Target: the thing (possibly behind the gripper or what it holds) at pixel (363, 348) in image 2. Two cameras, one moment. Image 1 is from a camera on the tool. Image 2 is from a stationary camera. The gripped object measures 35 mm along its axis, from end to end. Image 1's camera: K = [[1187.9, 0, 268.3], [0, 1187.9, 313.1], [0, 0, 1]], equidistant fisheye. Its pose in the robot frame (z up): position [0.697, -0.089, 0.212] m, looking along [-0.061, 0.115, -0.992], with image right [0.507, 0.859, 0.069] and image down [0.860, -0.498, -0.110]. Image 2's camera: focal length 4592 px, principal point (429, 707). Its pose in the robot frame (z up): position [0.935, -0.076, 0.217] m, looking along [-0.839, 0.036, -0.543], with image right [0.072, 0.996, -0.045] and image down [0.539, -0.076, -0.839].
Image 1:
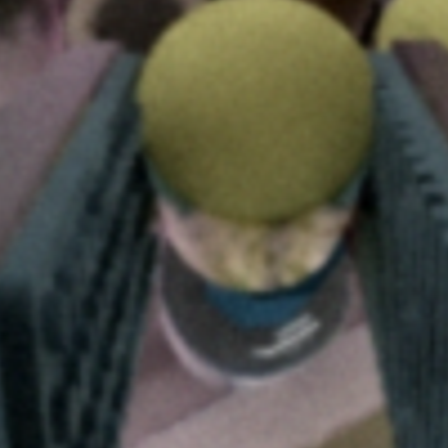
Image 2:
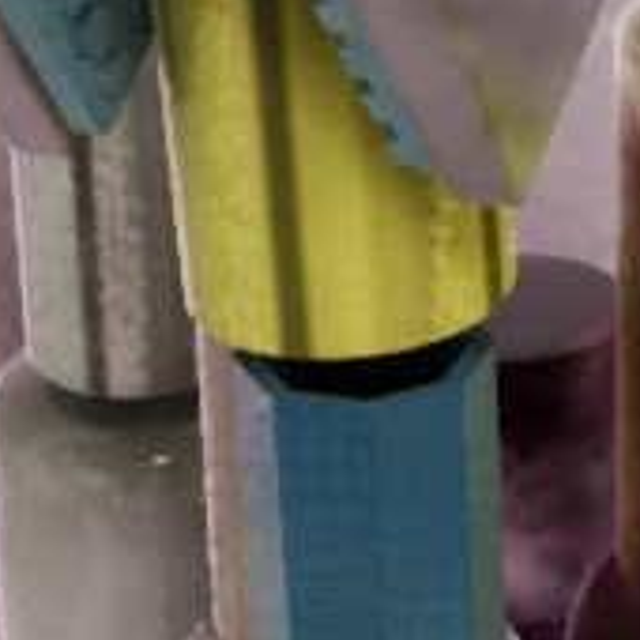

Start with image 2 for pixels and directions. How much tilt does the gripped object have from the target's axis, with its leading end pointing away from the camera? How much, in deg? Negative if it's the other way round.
-3
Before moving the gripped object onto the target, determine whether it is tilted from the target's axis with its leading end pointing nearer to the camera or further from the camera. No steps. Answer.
nearer
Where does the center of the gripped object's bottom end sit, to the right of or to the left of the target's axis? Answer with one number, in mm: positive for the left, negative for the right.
+0.5
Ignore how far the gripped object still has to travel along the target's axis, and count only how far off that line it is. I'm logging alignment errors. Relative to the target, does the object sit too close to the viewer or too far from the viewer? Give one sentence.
It sits too far from the viewer.
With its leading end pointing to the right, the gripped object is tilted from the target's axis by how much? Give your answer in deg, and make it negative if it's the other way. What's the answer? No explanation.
+2
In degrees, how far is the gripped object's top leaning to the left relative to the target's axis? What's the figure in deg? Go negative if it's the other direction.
+2
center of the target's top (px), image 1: (275, 232)
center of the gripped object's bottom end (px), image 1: (255, 199)
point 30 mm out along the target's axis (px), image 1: (301, 172)
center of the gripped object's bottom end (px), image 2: (351, 288)
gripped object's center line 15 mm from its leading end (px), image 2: (329, 67)
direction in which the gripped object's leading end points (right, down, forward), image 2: [0.08, 0.86, 0.50]
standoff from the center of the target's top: 2.1 mm
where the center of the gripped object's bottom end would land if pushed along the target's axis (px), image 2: (353, 317)
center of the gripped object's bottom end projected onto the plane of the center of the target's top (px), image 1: (254, 202)
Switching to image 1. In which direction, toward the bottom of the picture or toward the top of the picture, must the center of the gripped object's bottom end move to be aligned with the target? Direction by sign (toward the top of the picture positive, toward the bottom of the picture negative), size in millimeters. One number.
-3.4
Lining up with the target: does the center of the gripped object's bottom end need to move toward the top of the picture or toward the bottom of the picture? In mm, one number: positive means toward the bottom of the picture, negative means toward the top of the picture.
+3.4
